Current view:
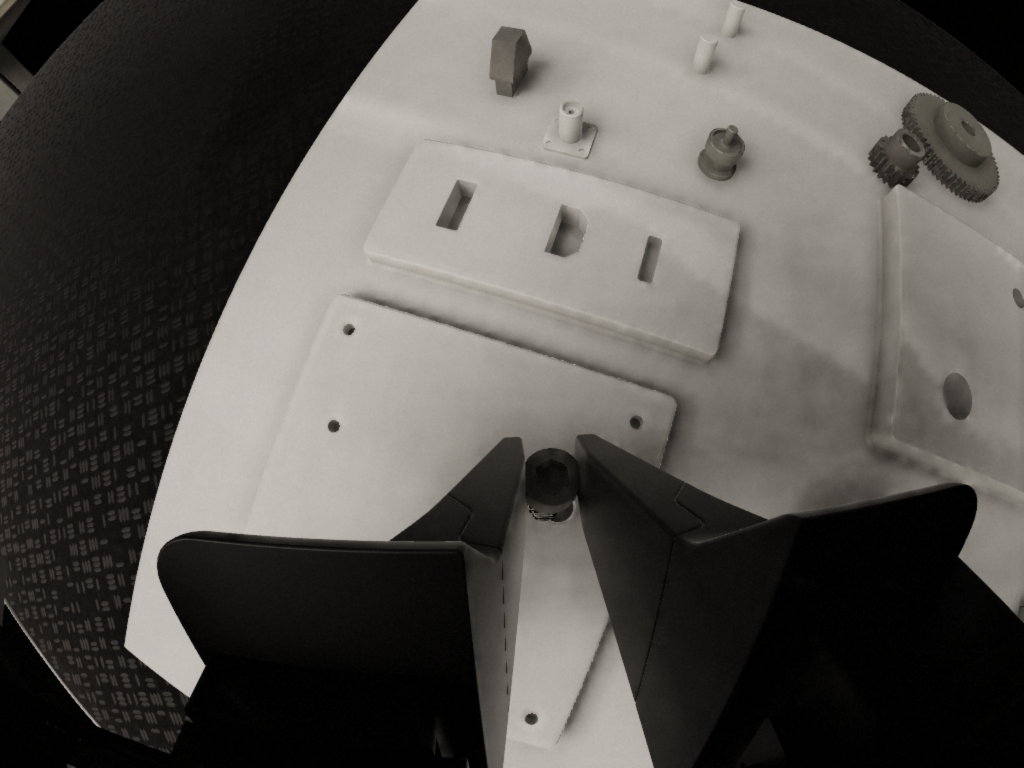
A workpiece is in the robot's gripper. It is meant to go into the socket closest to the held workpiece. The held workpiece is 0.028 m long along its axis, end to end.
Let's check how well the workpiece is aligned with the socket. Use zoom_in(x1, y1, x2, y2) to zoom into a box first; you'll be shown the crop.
zoom_in(490, 440, 600, 550)
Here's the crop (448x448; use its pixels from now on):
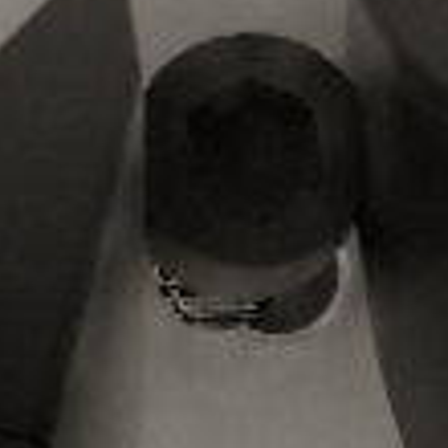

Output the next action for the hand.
Tilt the workpiece's back end 4° left and 14° down in the image, pivoting on its leading end. Shift the workpiece 4.4 mm right and 0.6 mm down in the image. Then guide it straight in.
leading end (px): (215, 268)
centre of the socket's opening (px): (281, 275)
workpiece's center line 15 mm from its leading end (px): (233, 211)
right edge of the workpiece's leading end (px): (279, 268)
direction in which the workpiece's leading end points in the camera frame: [-0.01, 0.45, 0.89]
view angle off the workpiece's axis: 13°
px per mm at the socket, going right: 15.0

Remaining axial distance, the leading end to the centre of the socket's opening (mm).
Can't tell exactly when looking along the axis: probably 1 to 16 mm. A side view would help.
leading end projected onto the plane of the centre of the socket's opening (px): (215, 267)
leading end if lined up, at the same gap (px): (284, 277)
